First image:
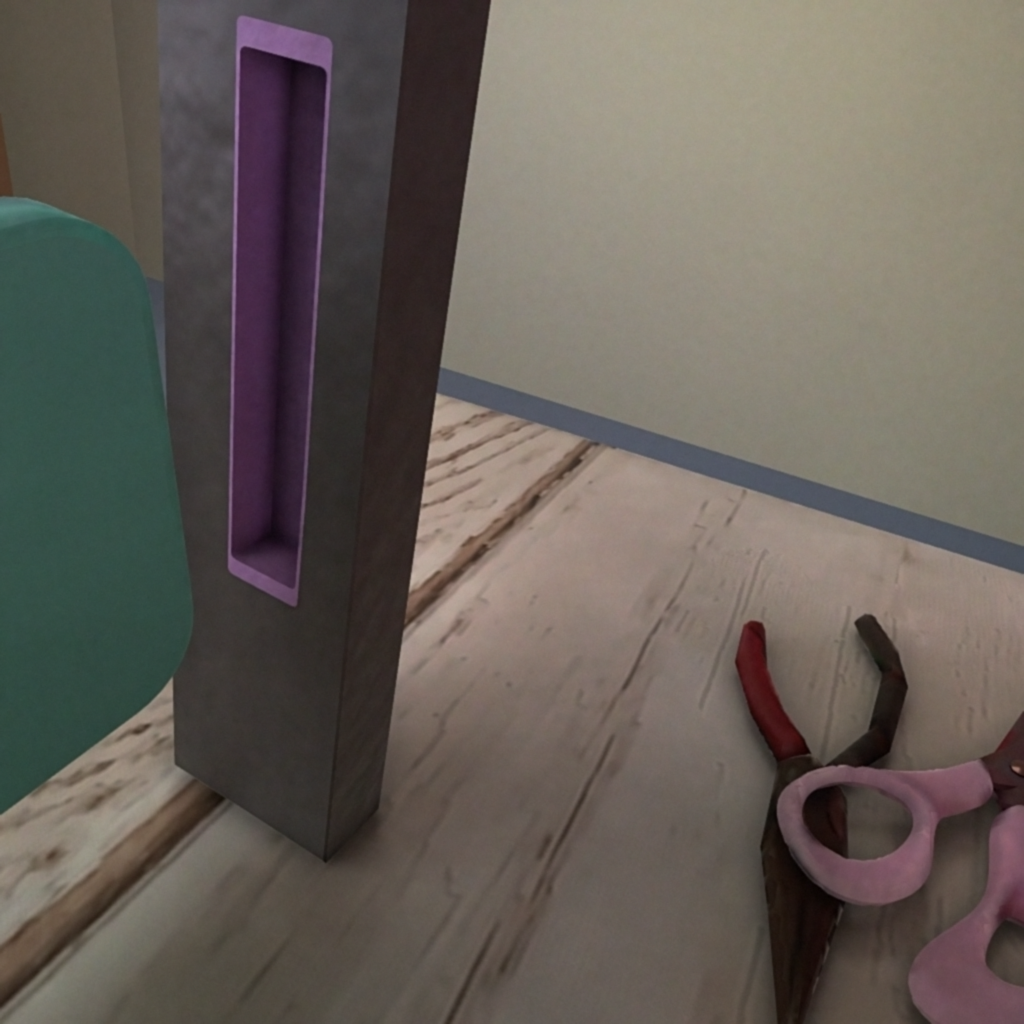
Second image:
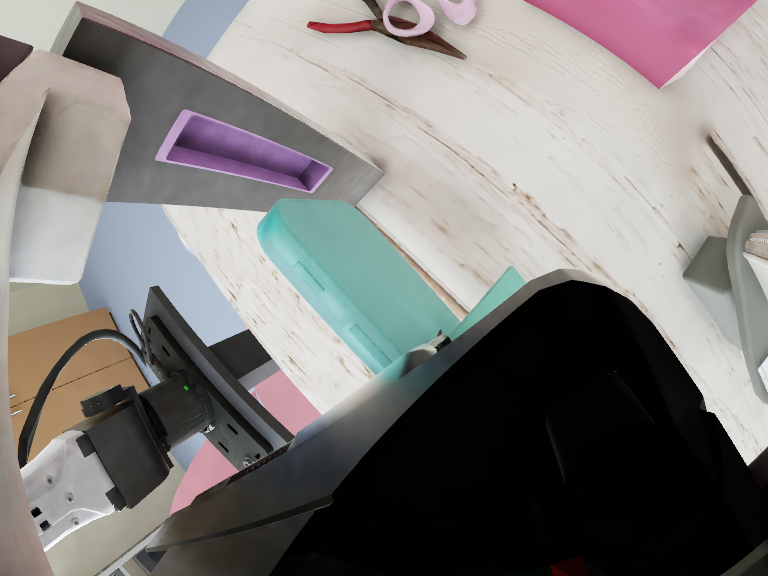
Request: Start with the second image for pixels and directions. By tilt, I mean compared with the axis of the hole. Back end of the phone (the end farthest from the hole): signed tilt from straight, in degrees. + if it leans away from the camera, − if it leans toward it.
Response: 7°
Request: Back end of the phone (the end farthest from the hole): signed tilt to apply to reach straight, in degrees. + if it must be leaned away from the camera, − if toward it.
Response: -7°
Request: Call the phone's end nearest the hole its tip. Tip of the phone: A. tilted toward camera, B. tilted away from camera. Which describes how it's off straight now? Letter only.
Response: A
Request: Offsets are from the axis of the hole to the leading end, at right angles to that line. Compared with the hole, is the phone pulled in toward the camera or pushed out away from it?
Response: Pushed out
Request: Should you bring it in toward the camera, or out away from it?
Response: In toward the camera
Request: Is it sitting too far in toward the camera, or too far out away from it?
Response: Too far out away from it
